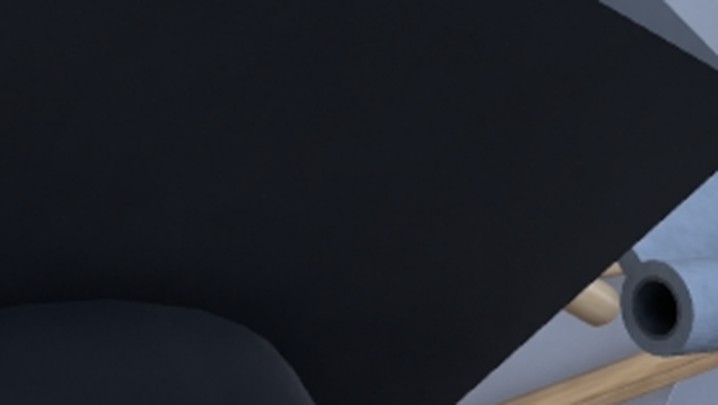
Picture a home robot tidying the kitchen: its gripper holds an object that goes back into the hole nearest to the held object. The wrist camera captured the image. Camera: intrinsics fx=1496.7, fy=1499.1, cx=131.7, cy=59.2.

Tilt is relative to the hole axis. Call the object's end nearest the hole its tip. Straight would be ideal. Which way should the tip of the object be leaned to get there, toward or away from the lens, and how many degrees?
Toward the lens, 13°
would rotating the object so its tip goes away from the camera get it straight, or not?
no
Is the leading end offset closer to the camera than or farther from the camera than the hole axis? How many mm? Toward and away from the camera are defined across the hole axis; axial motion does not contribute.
Farther, 6.7 mm
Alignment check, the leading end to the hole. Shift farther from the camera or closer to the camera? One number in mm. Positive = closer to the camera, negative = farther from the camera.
6.7
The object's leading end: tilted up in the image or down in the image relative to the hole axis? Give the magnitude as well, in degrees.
Down, 22 degrees
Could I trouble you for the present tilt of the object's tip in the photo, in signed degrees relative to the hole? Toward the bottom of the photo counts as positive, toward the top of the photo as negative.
+22°
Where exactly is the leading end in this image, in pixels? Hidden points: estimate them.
(603, 307)
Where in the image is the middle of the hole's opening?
(655, 308)
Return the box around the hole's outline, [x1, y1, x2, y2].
[635, 280, 677, 335]
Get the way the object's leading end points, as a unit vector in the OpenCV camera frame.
[0.74, 0.43, 0.52]
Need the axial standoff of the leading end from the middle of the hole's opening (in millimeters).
4.2 mm
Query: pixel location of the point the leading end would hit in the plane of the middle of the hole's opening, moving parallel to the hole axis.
(622, 305)
